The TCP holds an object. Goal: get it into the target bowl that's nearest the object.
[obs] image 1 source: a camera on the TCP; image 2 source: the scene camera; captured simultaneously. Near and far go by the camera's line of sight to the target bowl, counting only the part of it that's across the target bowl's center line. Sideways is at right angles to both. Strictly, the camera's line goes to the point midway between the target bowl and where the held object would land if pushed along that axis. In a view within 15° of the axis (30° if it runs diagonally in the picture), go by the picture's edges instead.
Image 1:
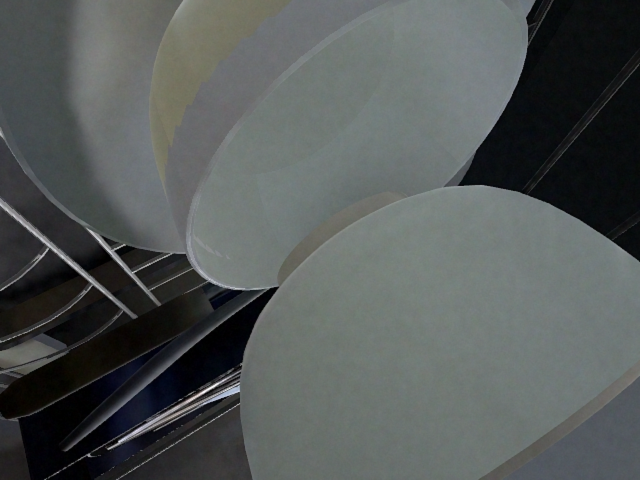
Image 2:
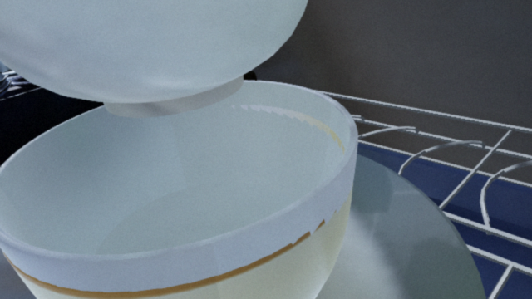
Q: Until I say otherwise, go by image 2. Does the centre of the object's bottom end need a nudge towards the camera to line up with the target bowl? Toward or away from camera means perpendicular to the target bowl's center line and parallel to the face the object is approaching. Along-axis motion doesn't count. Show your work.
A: Image 2: leading end at [175, 90], target bowl at [179, 140]
Image 1: leading end at [344, 244], target bowl at [365, 174]
Let g be the gap along the axis, d the offset away from image 2's camera, and s the offset to the right in image 2
s ≈ 2.7 mm
In image 2 it looks 17.6 mm out along the axis: 0.92 g + 0.4 d = 17.6
In image 1 it looks -18.8 mm across the axis (right is positive): -0.85 d - 0.53 s = -18.8
Solving: g = 10.2 mm, d = 20.4 mm
=> yes
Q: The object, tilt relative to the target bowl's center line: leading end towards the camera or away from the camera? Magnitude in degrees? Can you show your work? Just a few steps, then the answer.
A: Leading end at [175, 90]
20 mm back along its center line: [162, 34]
If it were straight, that would be at [162, 34]
The difference has a component of 0.0 px away from the camera
At about 0.51 px/mm, that's 0.0 / 0.51 = 0.0 mm
Its rear end leans asin(0.0 / 20) = 0° that way
=> 0°
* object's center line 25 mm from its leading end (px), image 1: [390, 309]
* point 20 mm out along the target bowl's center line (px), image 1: [405, 224]
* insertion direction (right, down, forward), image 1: [-0.53, -0.77, 0.37]
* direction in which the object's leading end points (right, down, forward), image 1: [-0.52, -0.77, 0.37]
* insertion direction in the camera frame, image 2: [0.13, 0.88, 0.45]
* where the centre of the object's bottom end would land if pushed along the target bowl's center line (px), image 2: [182, 117]
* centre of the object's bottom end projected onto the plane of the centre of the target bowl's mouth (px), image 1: [327, 219]
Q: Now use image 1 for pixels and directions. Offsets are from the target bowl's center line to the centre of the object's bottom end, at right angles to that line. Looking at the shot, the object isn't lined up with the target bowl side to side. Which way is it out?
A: Left
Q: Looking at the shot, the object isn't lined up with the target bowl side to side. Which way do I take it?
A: Right
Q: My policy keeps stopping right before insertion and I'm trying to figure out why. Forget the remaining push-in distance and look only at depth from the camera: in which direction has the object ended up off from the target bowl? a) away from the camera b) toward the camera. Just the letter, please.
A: a
